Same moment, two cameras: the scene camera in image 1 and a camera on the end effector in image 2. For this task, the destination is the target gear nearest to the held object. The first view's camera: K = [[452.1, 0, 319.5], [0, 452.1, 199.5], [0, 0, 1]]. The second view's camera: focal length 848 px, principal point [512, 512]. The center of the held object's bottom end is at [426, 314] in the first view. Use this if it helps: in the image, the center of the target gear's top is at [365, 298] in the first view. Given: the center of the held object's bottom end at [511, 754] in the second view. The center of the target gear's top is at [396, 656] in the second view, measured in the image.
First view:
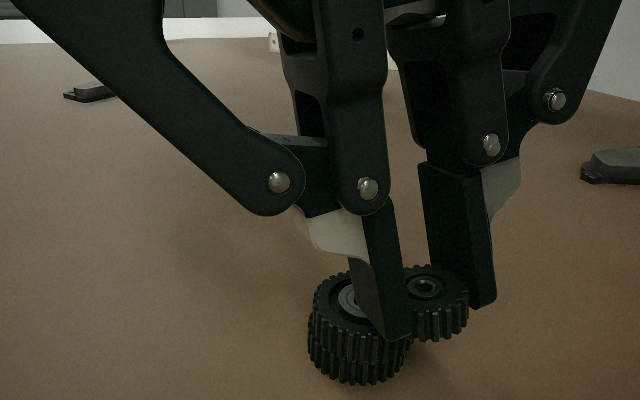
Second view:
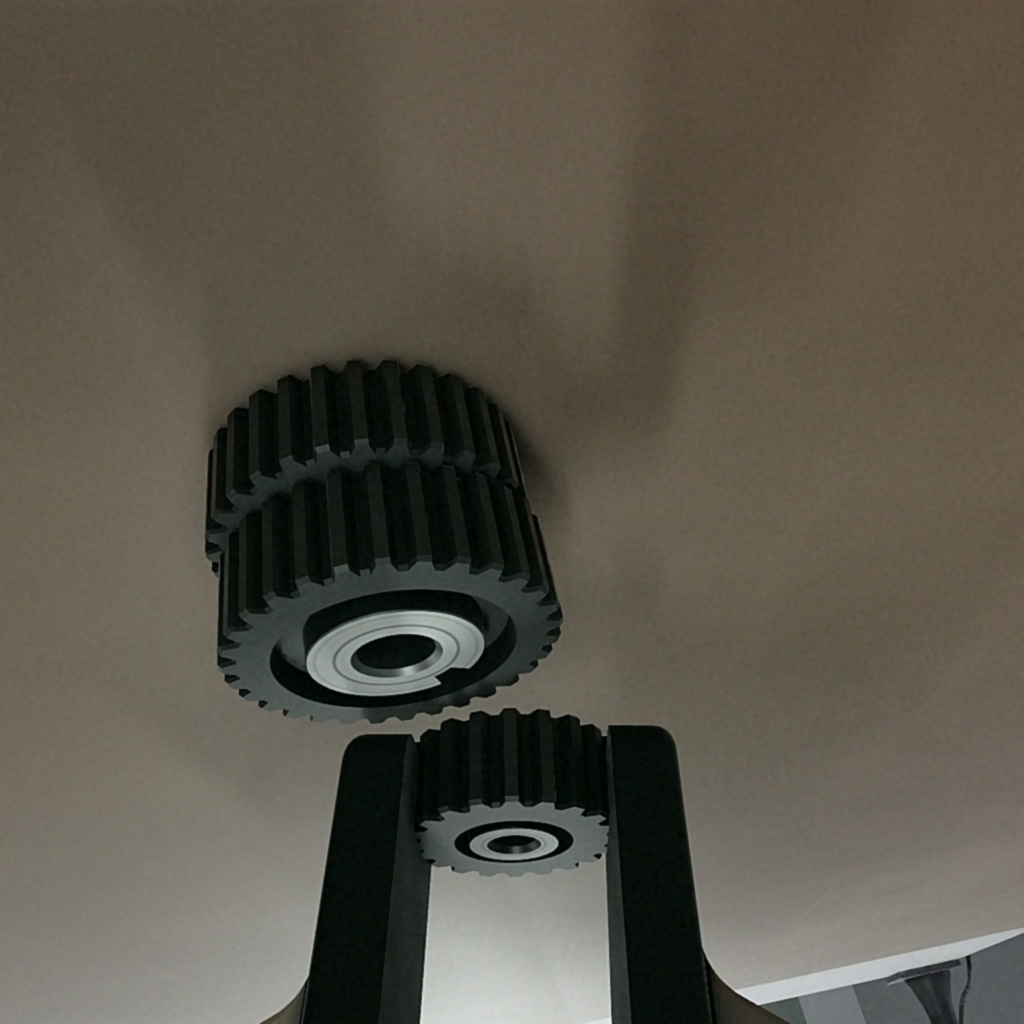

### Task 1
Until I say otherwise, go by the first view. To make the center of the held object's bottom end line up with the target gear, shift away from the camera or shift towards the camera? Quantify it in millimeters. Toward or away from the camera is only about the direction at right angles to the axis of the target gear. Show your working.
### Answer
The first view: leading end at [426, 314], target gear at [365, 298]
The second view: leading end at [511, 754], target gear at [396, 656]
Let g be the gap along the axis, d the offset away from the first view's camera, and s the offset to the right in the first view
s ≈ 17.7 mm
In the first view it looks -2.5 mm out along the axis: 0.79 g + 0.62 d - 0.05 s = -2.5
In the second view it looks 12.2 mm out along the axis: 0.89 g - 0.4 d + 0.22 s = 12.2
Solving: g = 5.2 mm, d = -9.2 mm
So: 9.2 mm away

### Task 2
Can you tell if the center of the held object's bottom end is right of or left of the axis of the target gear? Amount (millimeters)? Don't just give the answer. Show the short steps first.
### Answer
Leading end at [426, 314], target gear at [365, 298]
Gap along the axis ≈ 5.3 mm
Pushed straight on, it lands at [423, 329]
Its miss has a component of 61.4 px right
Scale that way ≈ 3.46 px/mm
Offset = 61.4 / 3.46 = 17.7 mm
So: 17.7 mm right

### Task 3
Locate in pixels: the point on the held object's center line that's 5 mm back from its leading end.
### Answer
[425, 300]

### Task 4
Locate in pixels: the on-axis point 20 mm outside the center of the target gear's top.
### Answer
[370, 243]

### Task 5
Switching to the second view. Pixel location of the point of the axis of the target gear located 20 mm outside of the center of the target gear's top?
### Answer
[420, 875]

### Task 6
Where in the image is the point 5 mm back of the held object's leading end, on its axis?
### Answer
[512, 799]

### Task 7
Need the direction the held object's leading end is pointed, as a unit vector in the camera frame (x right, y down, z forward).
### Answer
[-0.03, -0.76, 0.65]

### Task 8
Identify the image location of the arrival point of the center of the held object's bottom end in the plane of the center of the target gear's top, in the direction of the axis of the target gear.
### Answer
[503, 710]

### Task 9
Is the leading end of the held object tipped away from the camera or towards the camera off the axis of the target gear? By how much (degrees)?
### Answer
5° away
